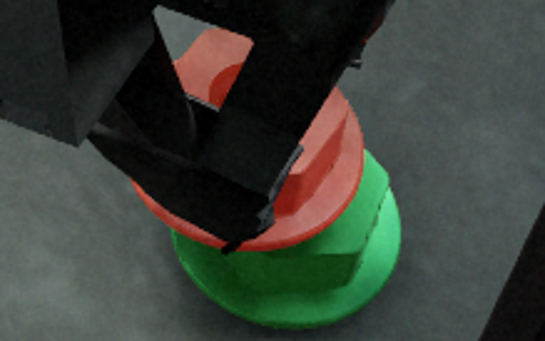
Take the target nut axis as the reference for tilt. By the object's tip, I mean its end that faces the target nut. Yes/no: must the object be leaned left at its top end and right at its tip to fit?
no

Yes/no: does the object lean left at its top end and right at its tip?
yes

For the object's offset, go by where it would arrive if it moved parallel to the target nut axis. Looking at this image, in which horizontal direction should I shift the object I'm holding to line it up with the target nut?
To the right.
